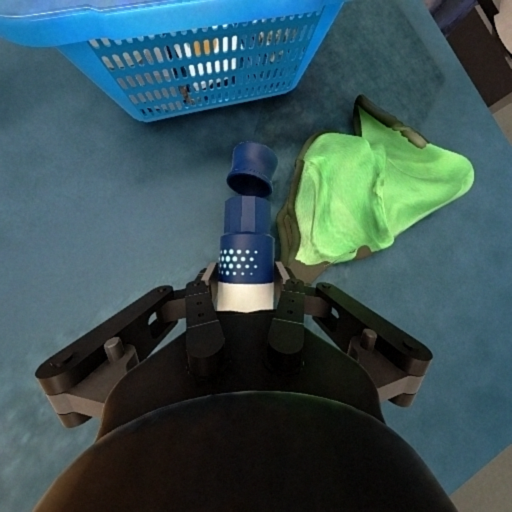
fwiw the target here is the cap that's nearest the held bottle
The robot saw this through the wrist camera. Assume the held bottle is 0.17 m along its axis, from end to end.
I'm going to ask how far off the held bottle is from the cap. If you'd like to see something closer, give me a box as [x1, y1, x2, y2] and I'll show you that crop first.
[120, 110, 370, 360]
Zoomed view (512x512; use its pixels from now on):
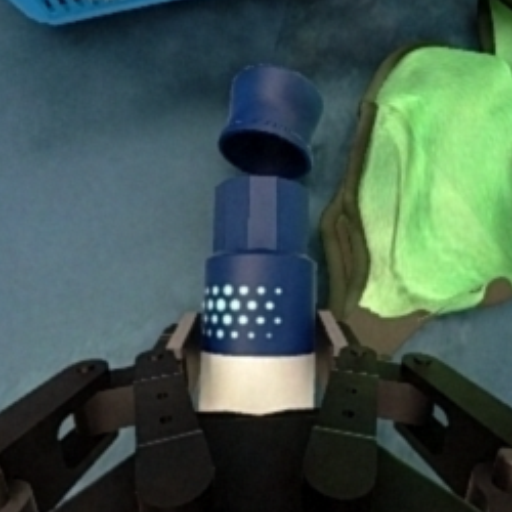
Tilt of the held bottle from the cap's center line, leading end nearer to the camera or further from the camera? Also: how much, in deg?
2° nearer
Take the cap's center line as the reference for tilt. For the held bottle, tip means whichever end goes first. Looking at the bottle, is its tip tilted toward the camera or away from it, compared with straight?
toward
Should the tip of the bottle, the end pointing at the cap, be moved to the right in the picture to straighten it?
Yes
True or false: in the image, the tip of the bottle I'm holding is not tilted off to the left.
False
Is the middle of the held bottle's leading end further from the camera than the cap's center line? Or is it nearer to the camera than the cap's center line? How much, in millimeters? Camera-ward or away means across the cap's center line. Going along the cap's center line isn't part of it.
18 mm nearer
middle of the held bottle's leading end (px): (261, 193)
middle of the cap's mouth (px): (265, 158)
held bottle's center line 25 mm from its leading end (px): (260, 249)
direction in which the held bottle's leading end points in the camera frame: [0.02, -1.00, 0.04]
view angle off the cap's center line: 63°
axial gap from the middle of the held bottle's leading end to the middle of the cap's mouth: 25 mm
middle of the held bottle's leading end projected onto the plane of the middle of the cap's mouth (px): (273, 141)
